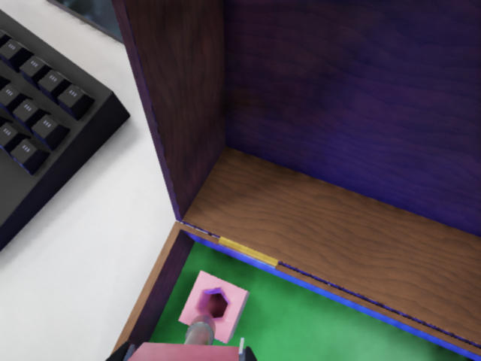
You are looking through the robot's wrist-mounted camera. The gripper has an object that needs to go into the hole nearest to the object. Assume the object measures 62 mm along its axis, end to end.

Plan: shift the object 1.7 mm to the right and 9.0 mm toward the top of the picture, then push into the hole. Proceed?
Not yet. Swing the object's rear end 5 deg to the left and 9 deg toward the top of the picture, pivoting on its leading end. Then make that move, and guide it straight in.
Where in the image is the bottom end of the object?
(202, 328)
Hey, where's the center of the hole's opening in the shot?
(213, 305)
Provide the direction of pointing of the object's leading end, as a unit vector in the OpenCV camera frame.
[-0.02, 0.18, 0.98]
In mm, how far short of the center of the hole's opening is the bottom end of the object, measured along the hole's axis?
Unclear from nearly end-on: probably 12 to 31 mm. A side view would settle it.
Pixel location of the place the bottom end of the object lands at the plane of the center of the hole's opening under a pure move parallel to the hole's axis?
(209, 325)
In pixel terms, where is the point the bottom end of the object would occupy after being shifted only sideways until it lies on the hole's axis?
(207, 306)
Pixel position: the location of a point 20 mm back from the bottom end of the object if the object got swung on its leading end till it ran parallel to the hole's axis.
(193, 332)
